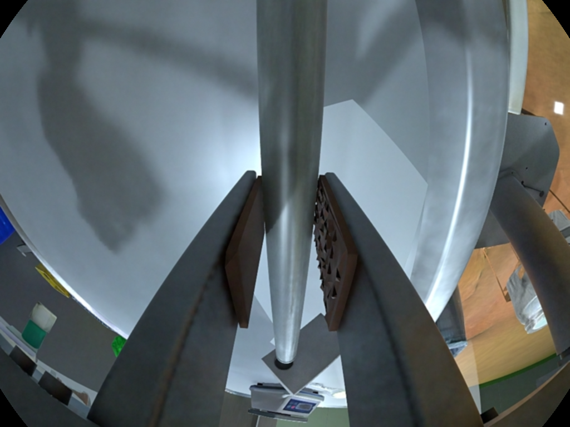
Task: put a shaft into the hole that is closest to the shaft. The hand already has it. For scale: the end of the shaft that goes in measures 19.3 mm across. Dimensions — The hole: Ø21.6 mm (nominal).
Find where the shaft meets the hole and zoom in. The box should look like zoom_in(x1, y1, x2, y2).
zoom_in(230, 300, 330, 400)
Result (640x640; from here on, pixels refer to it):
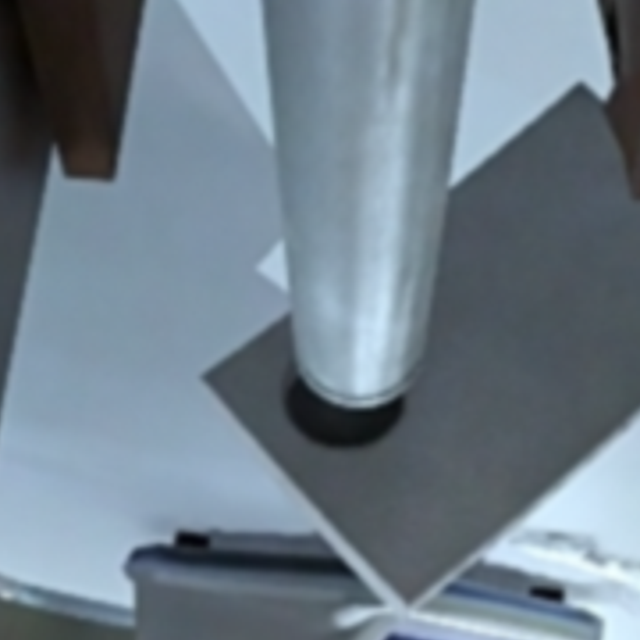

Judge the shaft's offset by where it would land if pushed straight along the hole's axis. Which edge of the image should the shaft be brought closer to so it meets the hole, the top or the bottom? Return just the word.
top

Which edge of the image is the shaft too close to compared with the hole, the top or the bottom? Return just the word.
bottom

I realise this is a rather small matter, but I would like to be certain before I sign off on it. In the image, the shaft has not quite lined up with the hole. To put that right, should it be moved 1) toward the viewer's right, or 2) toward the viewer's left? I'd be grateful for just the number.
2

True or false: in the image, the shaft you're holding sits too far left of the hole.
False

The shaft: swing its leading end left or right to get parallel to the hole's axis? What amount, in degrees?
0 degrees

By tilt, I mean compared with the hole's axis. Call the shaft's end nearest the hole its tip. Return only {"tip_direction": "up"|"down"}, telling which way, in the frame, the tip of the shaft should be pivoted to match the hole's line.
{"tip_direction": "up"}

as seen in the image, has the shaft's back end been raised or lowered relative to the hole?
it's been raised.

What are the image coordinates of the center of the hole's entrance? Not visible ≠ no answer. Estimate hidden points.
x=343, y=390

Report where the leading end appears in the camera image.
x=359, y=350

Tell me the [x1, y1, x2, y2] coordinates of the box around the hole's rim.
[281, 334, 406, 448]

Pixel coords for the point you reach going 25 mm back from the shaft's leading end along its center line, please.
x=360, y=299

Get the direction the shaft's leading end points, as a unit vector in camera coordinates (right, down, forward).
[0.00, 0.79, 0.61]

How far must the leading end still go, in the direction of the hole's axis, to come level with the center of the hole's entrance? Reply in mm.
Can't tell exactly from nearly end-on: roughly 28 to 56 mm. A side view would help.

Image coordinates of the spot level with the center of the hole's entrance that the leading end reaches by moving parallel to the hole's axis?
x=357, y=400
